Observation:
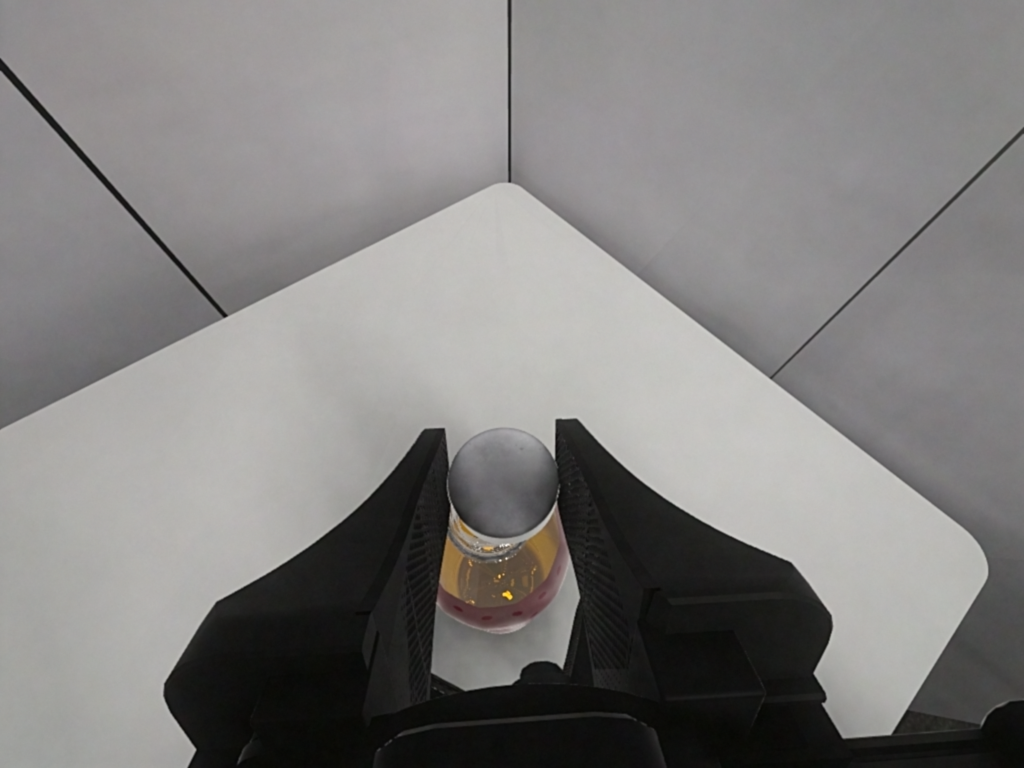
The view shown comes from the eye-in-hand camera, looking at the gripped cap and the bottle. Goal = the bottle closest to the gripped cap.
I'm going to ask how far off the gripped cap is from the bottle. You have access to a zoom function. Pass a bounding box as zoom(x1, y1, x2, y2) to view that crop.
zoom(400, 390, 590, 580)
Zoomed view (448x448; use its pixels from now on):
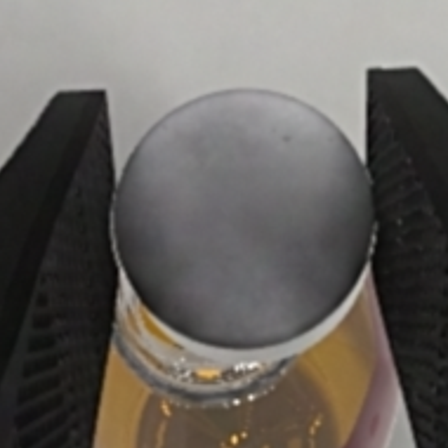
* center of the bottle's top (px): (206, 257)
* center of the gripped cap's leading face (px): (247, 236)
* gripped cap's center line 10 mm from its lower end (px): (243, 214)
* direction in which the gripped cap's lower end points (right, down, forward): [0.03, 0.47, 0.88]
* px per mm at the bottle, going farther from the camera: 7.8
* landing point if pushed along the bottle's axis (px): (248, 248)
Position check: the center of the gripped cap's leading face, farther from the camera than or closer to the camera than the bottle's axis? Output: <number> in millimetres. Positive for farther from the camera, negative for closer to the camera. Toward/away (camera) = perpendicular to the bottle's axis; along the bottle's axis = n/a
1
